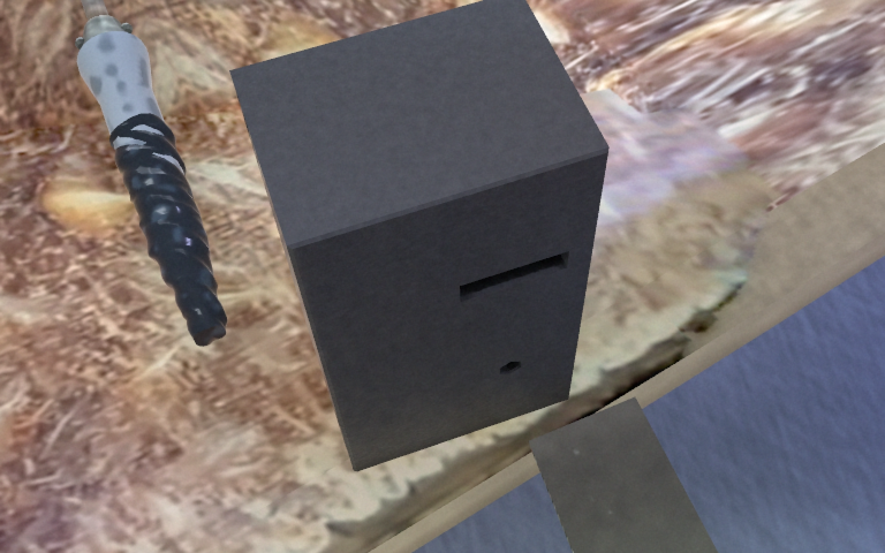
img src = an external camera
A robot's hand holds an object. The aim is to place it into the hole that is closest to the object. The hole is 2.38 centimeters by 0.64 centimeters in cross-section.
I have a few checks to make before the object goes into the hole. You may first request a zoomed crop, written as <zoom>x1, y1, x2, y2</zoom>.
<zoom>380, 200, 710, 530</zoom>
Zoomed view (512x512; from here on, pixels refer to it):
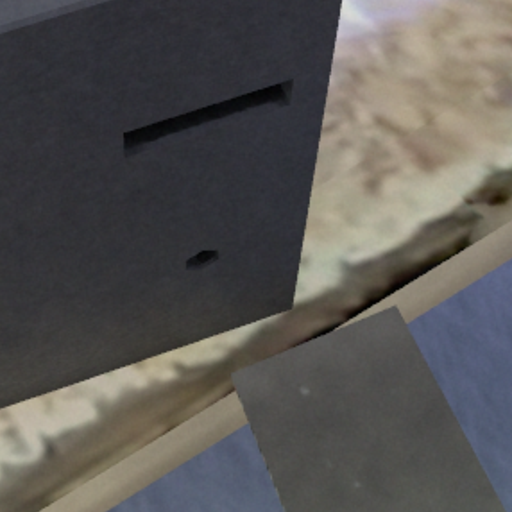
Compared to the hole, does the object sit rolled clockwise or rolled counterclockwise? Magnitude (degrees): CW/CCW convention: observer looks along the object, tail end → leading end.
Counterclockwise, 8°
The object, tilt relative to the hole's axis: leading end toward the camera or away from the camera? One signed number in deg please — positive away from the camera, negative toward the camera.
-3
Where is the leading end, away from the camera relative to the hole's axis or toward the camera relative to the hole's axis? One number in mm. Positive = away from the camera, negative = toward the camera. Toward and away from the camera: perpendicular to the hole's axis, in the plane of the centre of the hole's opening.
0
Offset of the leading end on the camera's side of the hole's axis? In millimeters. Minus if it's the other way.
0
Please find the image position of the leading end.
(313, 345)
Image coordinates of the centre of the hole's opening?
(208, 118)
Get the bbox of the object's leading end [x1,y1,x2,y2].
[230, 304, 395, 386]
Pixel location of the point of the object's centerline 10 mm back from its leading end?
(348, 420)
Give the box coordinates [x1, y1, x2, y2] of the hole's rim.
[123, 78, 293, 157]
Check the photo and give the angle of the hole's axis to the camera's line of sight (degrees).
61°
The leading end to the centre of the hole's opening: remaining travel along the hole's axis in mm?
35 mm
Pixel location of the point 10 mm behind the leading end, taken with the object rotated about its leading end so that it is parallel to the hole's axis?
(347, 419)
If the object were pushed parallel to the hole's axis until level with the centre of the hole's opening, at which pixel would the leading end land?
(209, 118)
